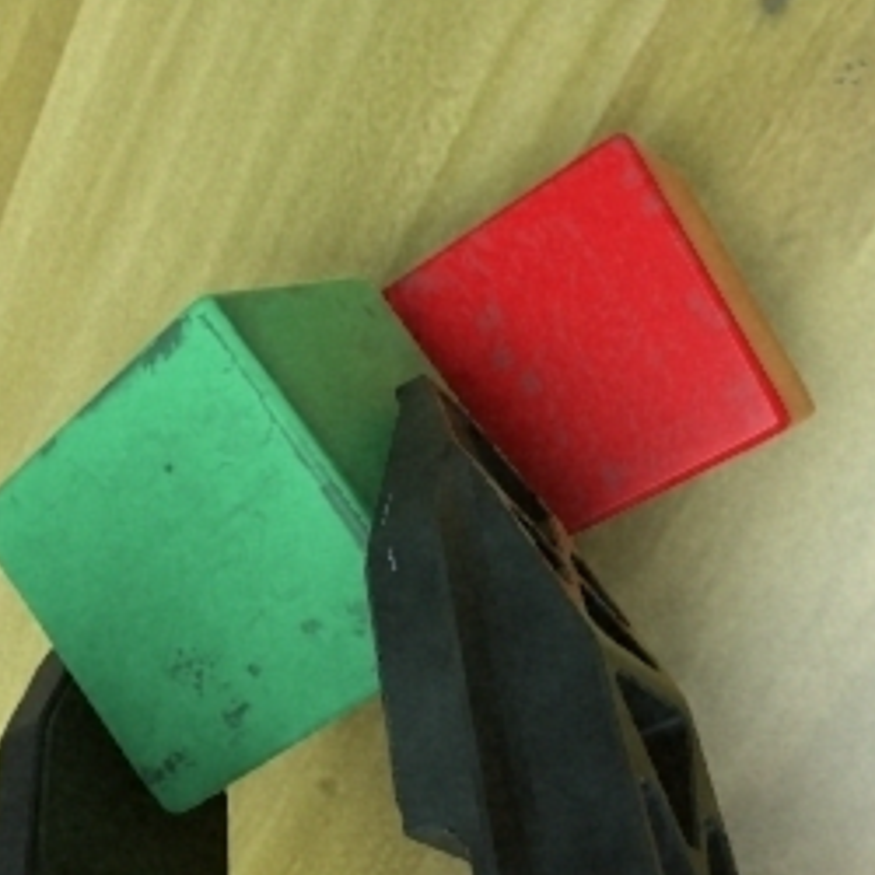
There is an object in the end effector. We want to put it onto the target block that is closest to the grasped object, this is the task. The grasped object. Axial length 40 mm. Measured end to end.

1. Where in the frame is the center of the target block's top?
(552, 363)
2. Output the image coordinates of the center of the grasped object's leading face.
(342, 492)
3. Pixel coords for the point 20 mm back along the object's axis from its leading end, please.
(273, 529)
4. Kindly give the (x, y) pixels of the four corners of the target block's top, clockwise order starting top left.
(347, 310), (622, 123), (797, 426), (489, 579)
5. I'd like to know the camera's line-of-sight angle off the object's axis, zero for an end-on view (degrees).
27
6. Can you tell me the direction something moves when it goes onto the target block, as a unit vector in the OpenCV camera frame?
[0.50, -0.13, 0.86]
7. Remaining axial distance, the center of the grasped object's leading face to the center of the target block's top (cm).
Hard to tell when looking along the axis: roughly 0 to 1.3 cm. A look from the side would settle it.
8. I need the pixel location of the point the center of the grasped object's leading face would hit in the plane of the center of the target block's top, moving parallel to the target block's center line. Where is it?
(368, 486)
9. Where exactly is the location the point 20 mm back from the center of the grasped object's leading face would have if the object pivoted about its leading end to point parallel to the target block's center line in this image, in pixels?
(269, 510)
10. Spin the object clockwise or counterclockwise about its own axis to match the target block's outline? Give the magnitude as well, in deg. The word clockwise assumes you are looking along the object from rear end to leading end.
6° clockwise
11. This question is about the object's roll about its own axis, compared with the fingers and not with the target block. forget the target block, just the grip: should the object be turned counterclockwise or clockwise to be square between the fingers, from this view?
clockwise
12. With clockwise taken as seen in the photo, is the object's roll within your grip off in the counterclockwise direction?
Yes
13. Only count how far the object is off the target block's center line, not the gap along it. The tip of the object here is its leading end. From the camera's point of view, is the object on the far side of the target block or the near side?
The far side
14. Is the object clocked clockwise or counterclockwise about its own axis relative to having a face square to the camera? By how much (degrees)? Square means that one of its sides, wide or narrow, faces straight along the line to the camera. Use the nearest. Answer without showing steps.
9° counterclockwise
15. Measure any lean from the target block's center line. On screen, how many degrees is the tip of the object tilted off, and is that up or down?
6°, up
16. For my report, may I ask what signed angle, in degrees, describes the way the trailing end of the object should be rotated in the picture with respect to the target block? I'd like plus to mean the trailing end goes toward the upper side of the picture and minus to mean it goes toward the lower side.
+6°
